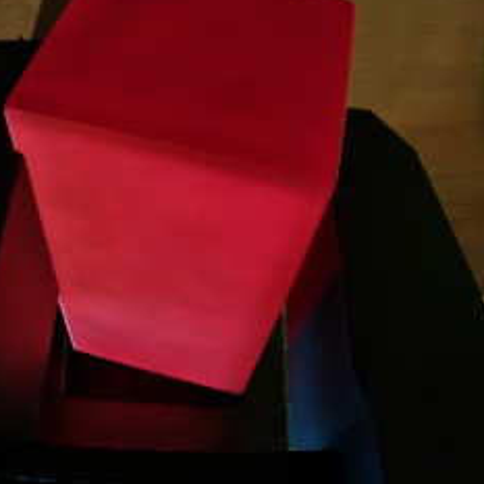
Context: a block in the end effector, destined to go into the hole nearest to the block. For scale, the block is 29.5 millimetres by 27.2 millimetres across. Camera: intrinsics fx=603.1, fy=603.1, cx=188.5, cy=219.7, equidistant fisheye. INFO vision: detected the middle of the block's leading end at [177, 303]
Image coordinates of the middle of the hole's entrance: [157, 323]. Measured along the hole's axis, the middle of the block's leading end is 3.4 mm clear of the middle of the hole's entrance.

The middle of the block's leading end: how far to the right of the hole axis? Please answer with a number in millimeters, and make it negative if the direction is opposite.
1.9
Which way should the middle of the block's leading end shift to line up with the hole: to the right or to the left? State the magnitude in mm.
left, 1.9 mm
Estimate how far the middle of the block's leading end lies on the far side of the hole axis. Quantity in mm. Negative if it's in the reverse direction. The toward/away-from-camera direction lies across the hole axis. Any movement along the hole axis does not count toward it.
3.4
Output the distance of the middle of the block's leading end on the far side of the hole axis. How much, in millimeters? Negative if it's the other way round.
3.4
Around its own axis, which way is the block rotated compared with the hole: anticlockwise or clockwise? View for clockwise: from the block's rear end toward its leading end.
clockwise
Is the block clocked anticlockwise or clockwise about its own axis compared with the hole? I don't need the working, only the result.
clockwise
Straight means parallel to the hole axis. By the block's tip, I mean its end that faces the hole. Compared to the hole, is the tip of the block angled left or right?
Right.
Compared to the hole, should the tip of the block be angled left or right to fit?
Left.
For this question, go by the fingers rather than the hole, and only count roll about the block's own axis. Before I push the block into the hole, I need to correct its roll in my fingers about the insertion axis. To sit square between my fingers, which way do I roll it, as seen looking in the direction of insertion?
Counterclockwise
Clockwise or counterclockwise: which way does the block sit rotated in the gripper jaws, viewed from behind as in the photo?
Clockwise
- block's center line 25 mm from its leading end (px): [183, 227]
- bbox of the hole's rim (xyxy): [60, 241, 246, 408]
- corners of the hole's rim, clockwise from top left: [75, 241], [241, 258], [246, 408], [60, 396]
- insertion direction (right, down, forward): [-0.19, 0.52, 0.83]
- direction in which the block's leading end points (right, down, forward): [-0.05, 0.54, 0.84]
